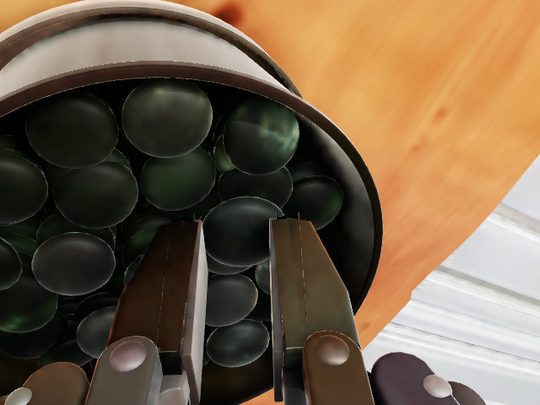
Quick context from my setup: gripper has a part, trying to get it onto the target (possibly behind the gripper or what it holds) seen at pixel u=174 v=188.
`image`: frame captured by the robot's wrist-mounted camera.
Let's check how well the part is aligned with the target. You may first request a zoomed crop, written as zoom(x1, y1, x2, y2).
zoom(100, 100, 360, 360)
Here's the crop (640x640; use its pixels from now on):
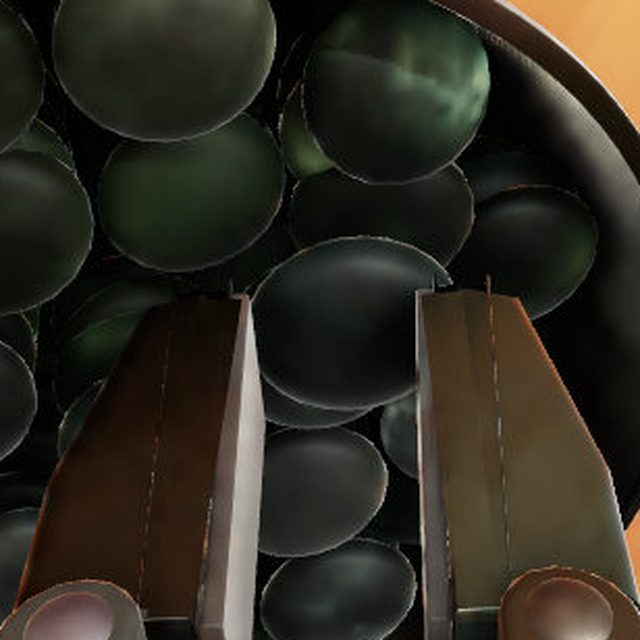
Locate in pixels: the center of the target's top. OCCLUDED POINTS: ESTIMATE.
(182, 216)
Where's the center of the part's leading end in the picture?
(352, 313)
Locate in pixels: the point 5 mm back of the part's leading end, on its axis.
(358, 347)
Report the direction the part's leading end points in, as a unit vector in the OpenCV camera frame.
[-0.15, -0.62, 0.77]
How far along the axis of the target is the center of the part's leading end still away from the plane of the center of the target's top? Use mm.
19.6 mm
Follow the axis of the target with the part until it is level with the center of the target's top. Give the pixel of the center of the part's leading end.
(312, 199)
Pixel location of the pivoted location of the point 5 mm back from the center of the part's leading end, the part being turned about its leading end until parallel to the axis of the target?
(363, 346)
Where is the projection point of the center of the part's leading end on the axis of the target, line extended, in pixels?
(209, 334)
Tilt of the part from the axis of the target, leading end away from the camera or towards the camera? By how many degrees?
0°
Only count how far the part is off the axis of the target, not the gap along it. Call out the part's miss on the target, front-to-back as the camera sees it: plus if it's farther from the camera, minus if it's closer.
+2.5 mm
